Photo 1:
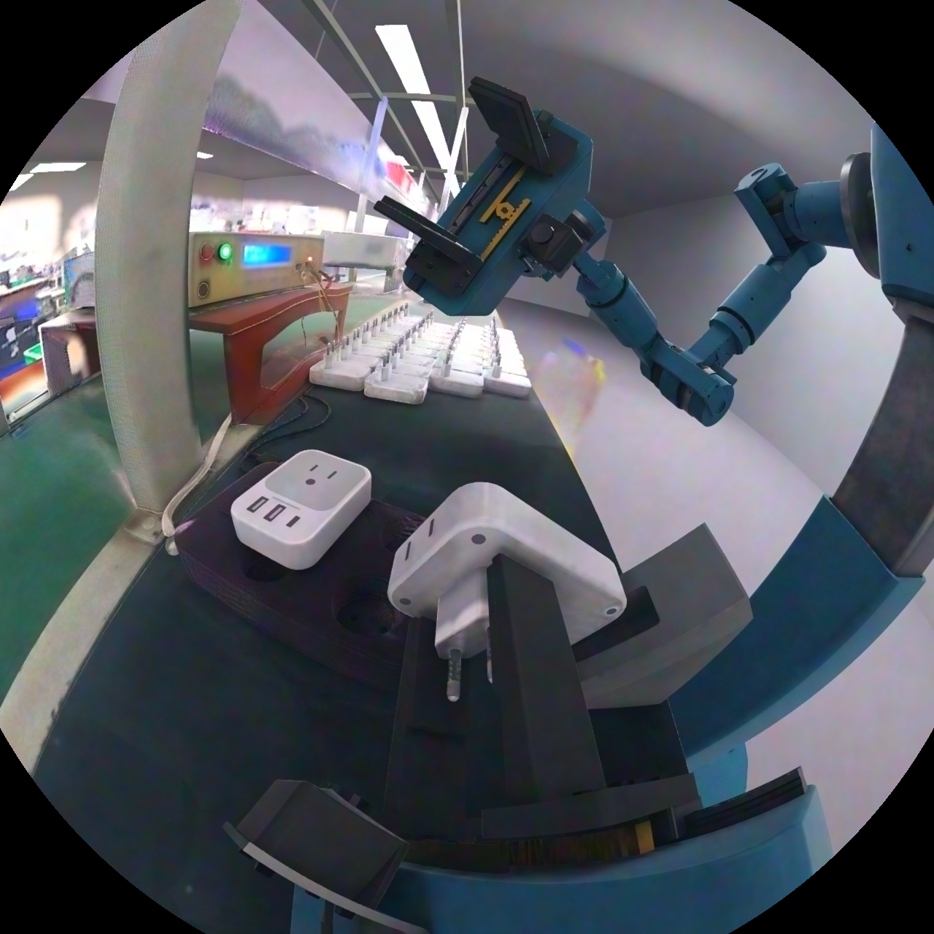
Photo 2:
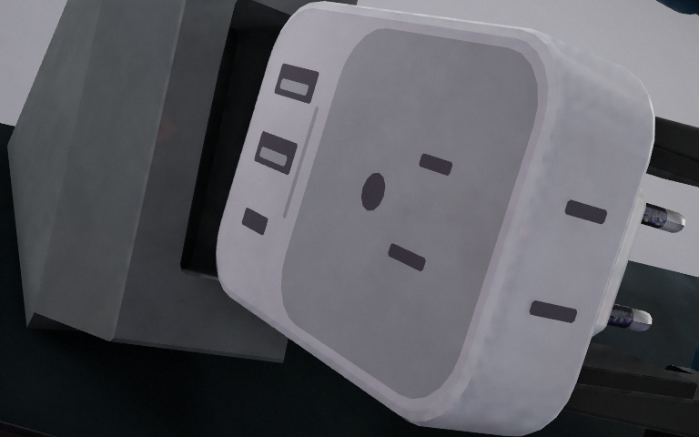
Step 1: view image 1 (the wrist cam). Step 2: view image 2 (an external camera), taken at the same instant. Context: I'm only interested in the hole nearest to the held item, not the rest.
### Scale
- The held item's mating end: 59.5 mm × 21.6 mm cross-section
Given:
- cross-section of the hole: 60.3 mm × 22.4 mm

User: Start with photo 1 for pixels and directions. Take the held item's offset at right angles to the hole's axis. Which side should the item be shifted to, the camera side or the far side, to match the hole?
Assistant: The camera side, 1.9 mm.
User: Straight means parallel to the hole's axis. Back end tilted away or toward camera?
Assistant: away
